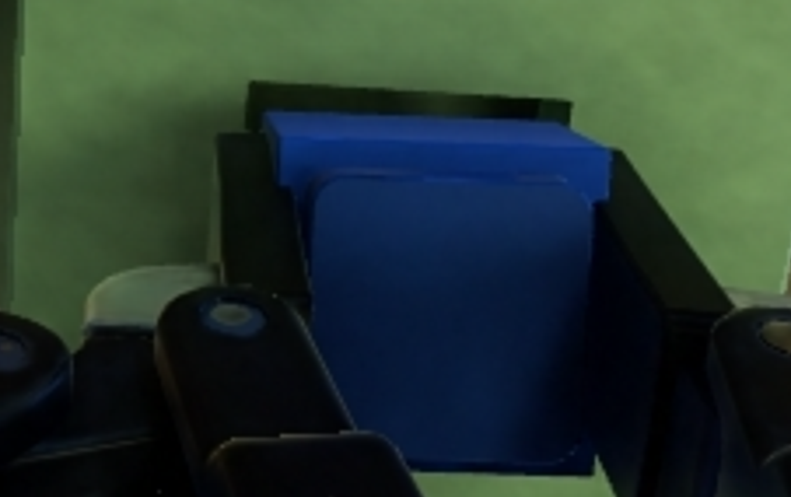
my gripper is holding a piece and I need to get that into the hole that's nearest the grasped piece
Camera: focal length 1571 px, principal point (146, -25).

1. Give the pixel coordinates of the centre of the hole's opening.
(392, 237)

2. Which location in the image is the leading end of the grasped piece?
(402, 263)

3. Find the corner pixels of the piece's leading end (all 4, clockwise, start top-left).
(261, 110), (557, 121), (542, 415), (249, 405)

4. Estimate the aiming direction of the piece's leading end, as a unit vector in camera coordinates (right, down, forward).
[-0.01, -0.04, 1.00]

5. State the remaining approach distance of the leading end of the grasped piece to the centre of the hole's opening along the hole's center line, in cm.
0.6 cm

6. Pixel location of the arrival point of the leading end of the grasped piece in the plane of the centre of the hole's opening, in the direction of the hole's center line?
(394, 236)

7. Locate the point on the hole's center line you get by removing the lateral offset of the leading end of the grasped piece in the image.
(401, 264)

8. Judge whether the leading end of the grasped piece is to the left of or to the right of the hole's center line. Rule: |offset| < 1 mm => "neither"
neither

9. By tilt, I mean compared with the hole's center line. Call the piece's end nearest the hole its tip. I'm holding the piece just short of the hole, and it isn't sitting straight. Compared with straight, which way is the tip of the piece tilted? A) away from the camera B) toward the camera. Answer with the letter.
A

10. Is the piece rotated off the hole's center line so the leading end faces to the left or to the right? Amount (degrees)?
Left, 6 degrees

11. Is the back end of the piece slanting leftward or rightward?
It slants rightward.

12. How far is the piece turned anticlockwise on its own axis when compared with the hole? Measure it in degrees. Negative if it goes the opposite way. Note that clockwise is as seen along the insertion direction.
+1

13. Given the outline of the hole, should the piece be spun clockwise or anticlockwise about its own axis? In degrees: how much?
Clockwise, 1 degree
